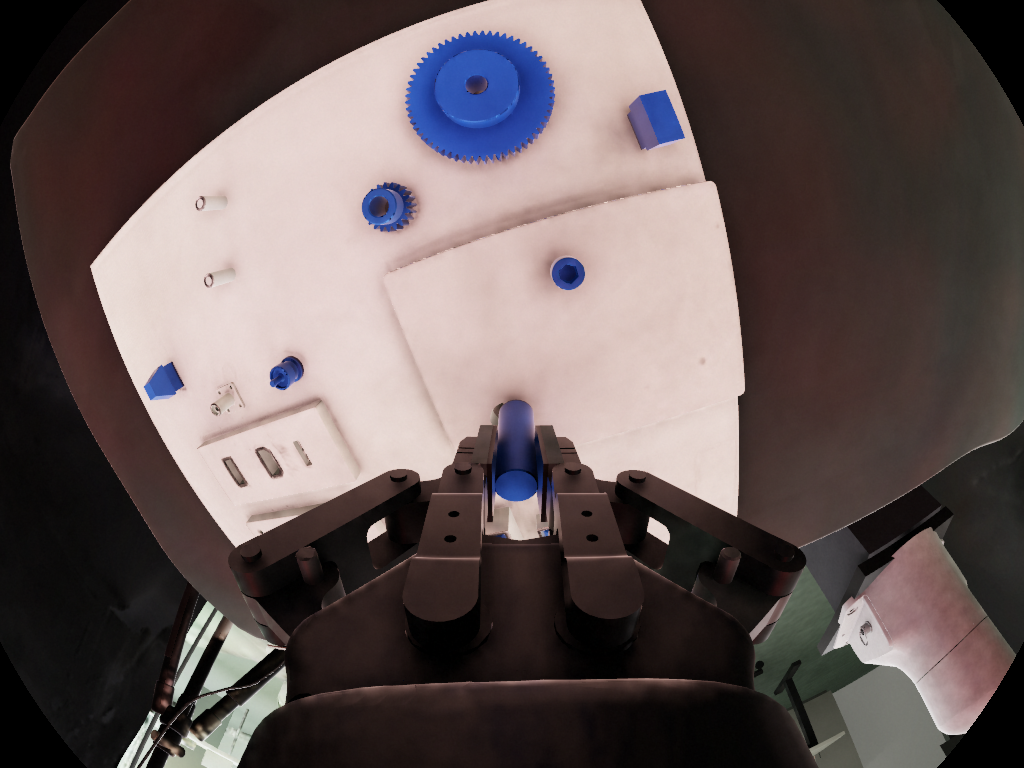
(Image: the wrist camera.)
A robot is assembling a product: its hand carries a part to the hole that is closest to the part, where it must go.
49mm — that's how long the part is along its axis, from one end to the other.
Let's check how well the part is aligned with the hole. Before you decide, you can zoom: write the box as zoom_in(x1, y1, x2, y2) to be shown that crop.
zoom_in(450, 370, 590, 510)
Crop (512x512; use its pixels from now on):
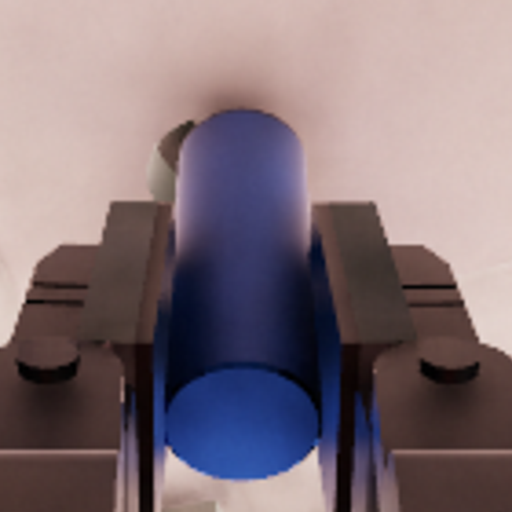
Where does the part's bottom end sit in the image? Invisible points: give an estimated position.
(242, 161)
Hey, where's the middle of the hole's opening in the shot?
(214, 177)
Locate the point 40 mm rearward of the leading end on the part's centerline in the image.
(241, 365)
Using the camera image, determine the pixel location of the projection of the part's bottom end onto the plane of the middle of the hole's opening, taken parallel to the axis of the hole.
(242, 153)
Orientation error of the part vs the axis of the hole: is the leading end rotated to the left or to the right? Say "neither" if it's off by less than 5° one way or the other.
neither
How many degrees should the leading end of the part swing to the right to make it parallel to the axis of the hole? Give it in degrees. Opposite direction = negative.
1
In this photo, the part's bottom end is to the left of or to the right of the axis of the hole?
Right
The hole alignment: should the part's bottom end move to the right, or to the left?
Left
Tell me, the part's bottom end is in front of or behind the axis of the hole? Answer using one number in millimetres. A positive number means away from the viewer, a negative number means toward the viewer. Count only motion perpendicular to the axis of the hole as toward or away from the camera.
-3.7
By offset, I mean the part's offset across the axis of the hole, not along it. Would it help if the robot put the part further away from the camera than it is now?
Yes
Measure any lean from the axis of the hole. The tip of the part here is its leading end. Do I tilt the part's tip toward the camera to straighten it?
No.
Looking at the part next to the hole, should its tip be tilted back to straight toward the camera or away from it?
Its tip should be tilted back away from the camera.
